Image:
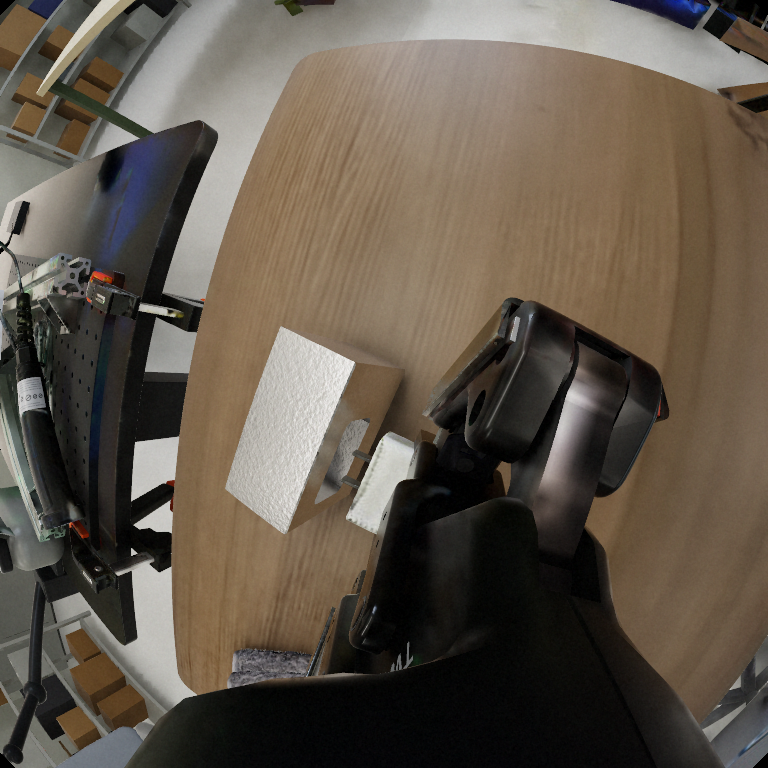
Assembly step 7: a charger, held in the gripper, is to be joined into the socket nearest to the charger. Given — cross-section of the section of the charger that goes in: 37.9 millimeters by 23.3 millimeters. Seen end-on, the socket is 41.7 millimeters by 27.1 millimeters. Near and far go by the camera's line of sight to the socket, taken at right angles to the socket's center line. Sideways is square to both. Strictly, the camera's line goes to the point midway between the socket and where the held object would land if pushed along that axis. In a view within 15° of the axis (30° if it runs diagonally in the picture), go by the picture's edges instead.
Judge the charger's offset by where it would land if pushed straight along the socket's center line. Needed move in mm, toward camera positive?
-9.9 mm

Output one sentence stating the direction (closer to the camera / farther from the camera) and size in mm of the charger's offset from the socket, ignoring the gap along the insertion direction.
The charger is 9.9 mm closer to the camera.

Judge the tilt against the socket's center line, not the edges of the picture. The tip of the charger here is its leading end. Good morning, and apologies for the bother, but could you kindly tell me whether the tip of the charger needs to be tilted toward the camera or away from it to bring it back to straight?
Away

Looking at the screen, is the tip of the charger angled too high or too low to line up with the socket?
Too low

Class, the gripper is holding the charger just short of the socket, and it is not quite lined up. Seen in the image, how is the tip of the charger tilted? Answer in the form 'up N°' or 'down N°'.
down 4.3°

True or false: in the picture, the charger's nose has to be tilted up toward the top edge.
True
